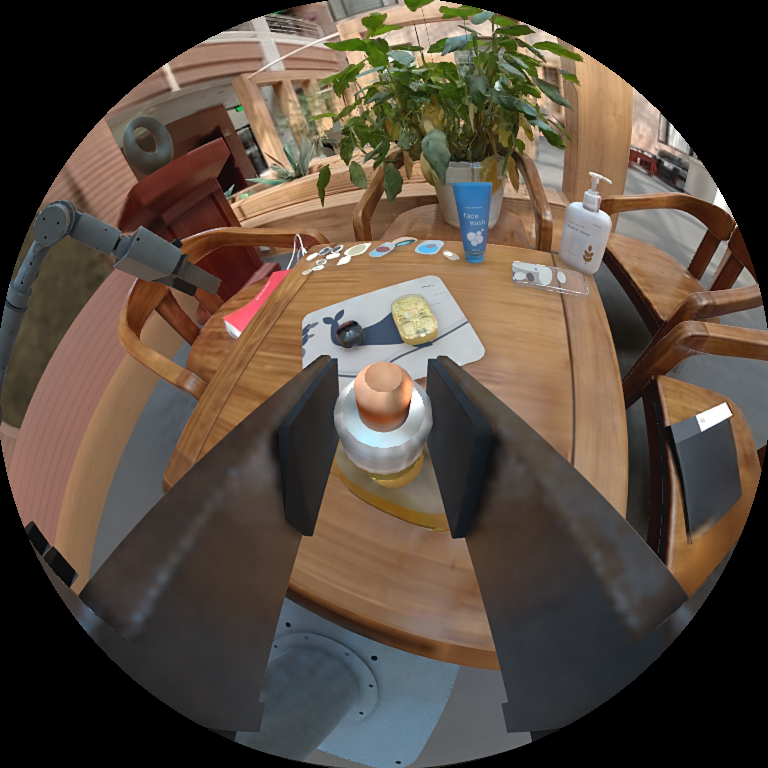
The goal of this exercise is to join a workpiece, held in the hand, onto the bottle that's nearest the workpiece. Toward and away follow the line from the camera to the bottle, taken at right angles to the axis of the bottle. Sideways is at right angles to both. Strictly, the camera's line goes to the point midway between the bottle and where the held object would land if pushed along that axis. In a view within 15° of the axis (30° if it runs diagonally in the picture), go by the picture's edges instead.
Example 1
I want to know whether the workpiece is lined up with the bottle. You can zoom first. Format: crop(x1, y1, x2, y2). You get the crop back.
crop(300, 360, 460, 520)
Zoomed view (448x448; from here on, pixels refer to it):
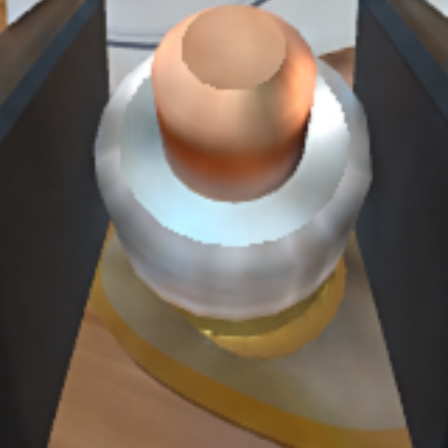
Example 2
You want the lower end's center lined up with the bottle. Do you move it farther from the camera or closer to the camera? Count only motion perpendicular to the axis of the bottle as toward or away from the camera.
closer
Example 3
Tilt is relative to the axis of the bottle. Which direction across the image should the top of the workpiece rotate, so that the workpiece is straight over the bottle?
Left
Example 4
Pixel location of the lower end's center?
[234, 205]
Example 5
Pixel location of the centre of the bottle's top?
[244, 247]
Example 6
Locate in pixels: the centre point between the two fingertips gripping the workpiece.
[233, 101]
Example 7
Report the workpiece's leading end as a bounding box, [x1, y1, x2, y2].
[116, 103, 352, 320]
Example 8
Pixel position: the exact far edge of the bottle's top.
[200, 177]
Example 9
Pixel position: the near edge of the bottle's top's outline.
[292, 323]
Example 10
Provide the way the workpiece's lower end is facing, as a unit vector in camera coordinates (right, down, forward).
[0.00, 0.55, 0.84]
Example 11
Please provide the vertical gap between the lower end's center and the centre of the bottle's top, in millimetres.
5.9 mm
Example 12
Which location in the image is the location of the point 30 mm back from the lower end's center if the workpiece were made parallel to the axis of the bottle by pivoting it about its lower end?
[165, 90]
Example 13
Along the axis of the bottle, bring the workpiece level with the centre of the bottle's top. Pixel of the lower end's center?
[243, 221]
